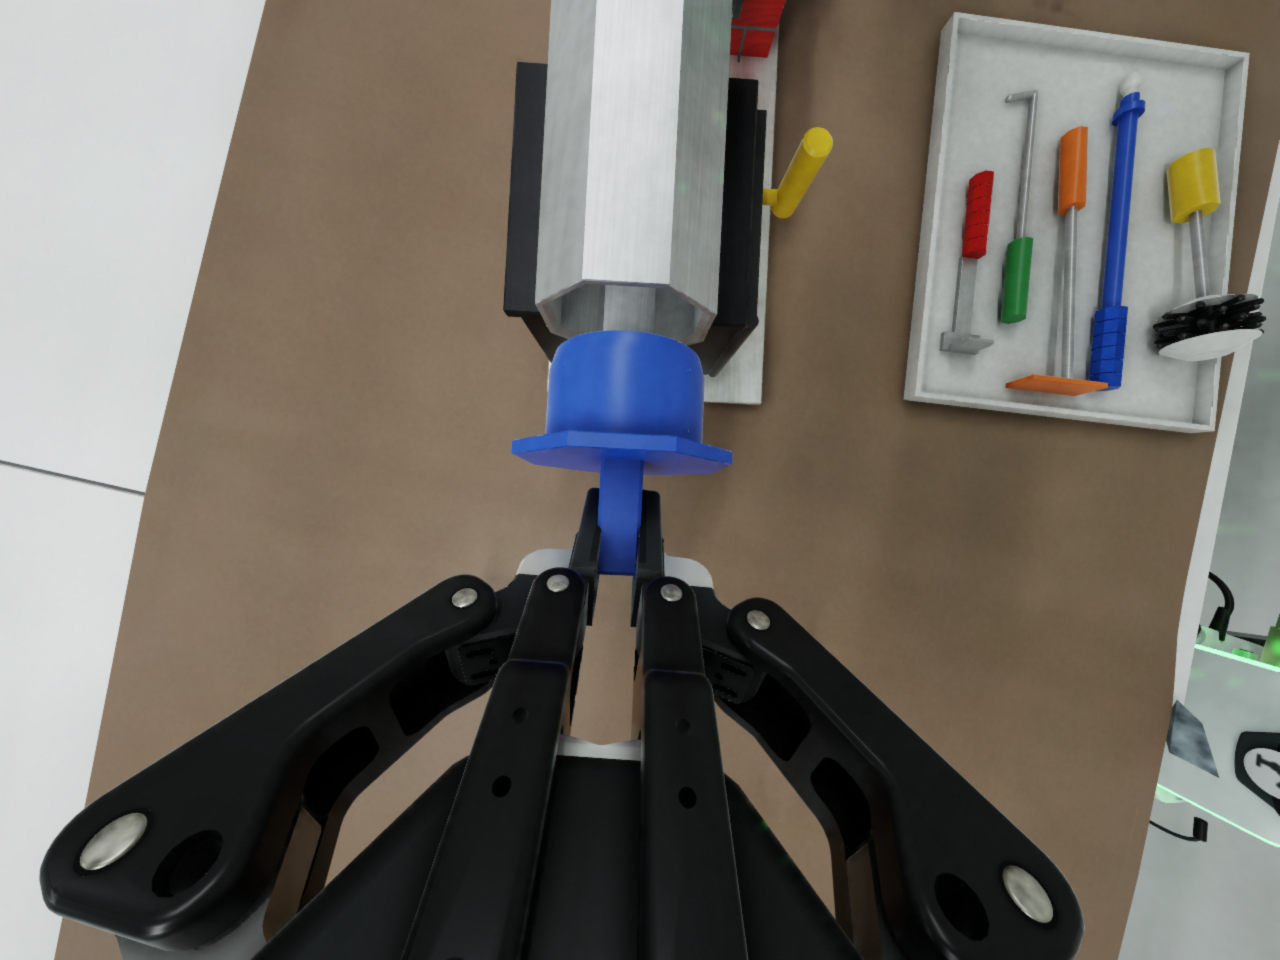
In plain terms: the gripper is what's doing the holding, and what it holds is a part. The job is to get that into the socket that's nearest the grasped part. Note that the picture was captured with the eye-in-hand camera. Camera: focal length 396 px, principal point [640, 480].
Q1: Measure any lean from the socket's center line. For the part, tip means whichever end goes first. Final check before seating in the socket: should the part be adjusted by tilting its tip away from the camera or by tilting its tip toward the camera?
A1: It should be adjusted by tilting its tip 3.9° toward the camera.
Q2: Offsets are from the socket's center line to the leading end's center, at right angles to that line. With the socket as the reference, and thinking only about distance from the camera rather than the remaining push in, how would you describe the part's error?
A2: Closer to the camera than the target
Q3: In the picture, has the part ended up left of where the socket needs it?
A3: No
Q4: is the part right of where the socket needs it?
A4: yes
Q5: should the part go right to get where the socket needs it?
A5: no
